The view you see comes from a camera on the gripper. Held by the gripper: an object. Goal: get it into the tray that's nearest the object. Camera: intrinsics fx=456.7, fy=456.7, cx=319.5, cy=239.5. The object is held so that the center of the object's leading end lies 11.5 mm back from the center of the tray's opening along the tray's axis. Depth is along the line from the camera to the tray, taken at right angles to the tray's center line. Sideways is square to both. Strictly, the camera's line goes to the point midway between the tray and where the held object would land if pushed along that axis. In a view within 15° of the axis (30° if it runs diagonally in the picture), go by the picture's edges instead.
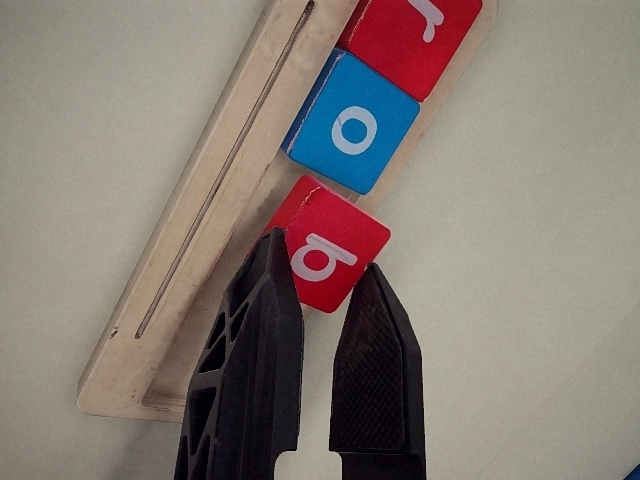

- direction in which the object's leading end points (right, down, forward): [-0.40, -0.46, 0.79]
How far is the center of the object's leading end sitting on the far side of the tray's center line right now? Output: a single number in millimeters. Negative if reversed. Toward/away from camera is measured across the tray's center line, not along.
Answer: -16
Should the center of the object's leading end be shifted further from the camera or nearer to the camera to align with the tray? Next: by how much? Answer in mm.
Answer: 16 mm further
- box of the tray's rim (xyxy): [138, 149, 363, 415]
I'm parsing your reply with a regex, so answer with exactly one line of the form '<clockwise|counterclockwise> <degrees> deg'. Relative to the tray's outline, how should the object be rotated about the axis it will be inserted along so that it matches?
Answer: counterclockwise 6 deg
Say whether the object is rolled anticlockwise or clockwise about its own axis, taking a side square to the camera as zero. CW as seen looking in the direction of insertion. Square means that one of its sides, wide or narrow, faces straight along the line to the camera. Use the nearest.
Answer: anticlockwise
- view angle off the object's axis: 37°
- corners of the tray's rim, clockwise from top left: x=278, y=149, x=363, y=192, x=226, y=415, x=138, y=406
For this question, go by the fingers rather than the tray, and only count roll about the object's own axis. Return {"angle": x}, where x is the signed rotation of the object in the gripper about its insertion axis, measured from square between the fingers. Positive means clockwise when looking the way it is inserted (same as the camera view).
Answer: {"angle": 6}
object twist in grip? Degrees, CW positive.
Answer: +6°
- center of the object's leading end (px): x=312, y=240
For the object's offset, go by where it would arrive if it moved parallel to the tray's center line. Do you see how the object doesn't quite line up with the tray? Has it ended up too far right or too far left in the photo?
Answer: It's ended up too far right.
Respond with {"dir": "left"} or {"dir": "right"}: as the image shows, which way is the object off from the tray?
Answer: {"dir": "right"}
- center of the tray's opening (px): x=248, y=301
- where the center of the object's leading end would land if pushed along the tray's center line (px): x=299, y=223
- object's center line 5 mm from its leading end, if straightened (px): x=319, y=248
